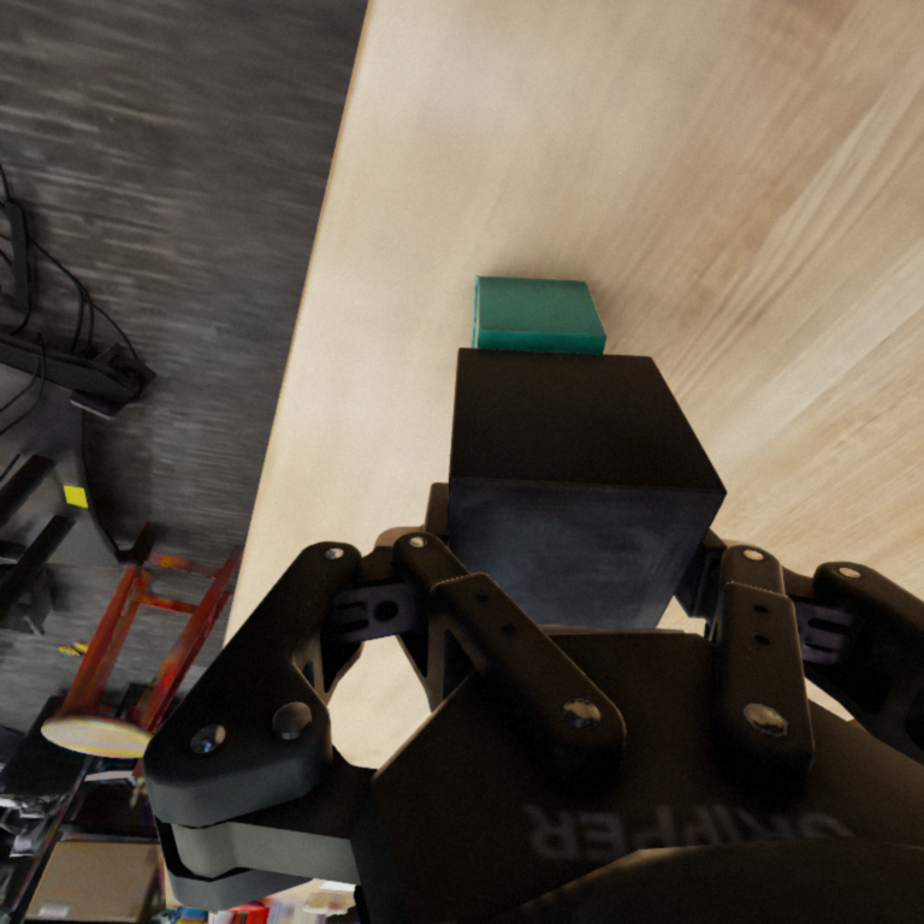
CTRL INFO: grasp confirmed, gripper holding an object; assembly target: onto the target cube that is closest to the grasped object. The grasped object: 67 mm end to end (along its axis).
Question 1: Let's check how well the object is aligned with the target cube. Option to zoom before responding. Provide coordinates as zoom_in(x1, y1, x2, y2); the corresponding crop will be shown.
zoom_in(320, 200, 780, 660)
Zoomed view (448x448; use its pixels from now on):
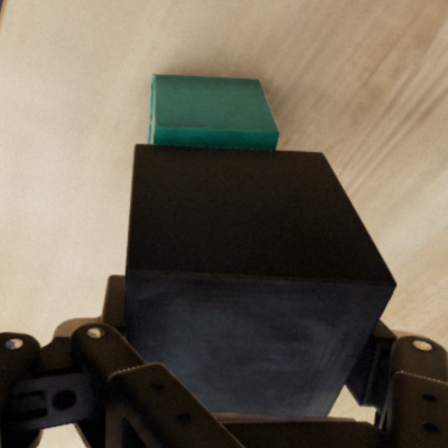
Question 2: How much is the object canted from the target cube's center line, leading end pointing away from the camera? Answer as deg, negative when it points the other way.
+3
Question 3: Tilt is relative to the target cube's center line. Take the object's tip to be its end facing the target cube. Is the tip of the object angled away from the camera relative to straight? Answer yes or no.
yes
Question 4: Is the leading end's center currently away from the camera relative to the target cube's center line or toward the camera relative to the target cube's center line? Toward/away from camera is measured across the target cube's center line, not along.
away
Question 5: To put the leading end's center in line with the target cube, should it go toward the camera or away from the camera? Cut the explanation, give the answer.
toward
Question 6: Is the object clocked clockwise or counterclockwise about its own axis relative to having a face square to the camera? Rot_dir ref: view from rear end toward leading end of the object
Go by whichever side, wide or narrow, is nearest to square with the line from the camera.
clockwise
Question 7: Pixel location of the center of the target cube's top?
(208, 183)
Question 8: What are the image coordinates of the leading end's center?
(215, 223)
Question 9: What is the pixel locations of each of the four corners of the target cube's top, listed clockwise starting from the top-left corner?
(153, 125), (281, 131), (254, 232), (147, 227)
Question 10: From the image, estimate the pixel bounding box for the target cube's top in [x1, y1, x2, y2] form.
[147, 125, 281, 232]
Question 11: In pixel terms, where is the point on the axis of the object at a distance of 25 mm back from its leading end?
(222, 265)
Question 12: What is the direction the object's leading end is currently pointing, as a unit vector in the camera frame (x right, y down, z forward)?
[0.03, -0.64, 0.77]
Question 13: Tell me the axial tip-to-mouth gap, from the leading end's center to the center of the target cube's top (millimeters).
5.8 mm
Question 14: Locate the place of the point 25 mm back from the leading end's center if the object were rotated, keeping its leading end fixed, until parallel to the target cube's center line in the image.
(221, 268)
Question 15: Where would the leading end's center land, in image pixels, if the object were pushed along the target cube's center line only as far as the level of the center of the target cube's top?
(213, 214)
